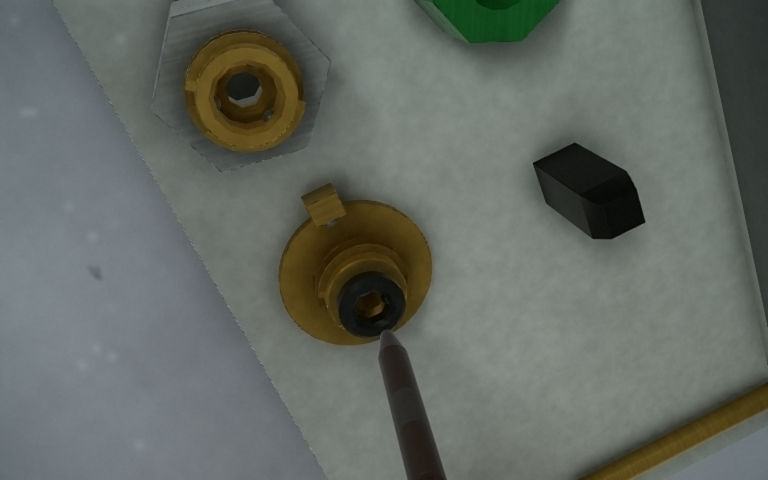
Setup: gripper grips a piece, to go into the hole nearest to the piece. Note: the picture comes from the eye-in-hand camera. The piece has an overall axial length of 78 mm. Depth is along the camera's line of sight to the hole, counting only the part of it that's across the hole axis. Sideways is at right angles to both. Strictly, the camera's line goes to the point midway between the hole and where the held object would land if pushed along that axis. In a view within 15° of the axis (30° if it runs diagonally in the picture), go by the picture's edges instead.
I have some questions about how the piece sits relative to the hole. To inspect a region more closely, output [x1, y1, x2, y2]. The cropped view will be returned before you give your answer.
[310, 280, 460, 430]
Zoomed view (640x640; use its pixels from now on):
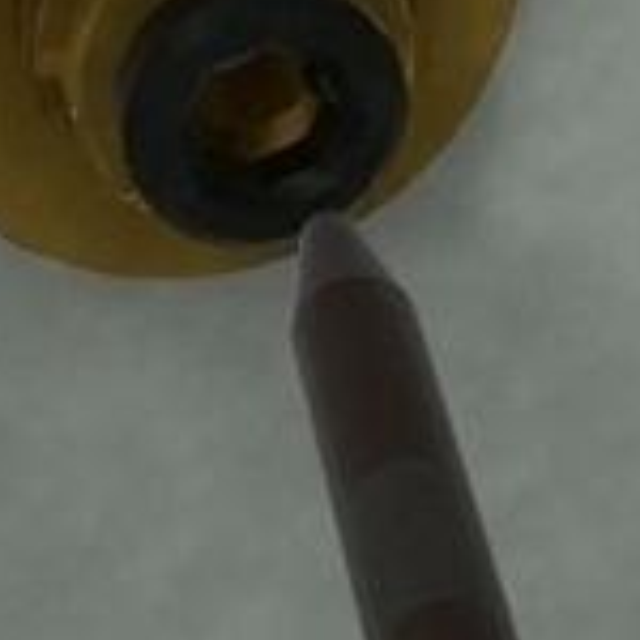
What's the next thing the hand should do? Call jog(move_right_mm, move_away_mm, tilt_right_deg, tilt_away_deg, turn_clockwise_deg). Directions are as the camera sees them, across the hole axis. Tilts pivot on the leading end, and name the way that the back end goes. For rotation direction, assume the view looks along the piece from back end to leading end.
jog(-0.2, -7.2, 6, -1, 0)
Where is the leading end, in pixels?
(328, 233)
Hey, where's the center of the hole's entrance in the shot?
(270, 128)
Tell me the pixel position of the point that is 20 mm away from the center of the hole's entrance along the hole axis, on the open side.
(351, 288)
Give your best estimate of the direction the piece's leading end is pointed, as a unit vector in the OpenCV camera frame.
[-0.14, -0.42, 0.90]
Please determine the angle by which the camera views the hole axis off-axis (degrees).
29.8°
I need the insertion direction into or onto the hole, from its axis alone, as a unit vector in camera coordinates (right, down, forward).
[-0.24, -0.36, 0.90]
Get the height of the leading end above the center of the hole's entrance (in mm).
2.1 mm
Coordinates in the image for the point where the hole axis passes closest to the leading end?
(278, 143)
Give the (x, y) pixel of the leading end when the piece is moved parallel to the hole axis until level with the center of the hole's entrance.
(320, 217)
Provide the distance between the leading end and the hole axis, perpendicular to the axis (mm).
7.2 mm
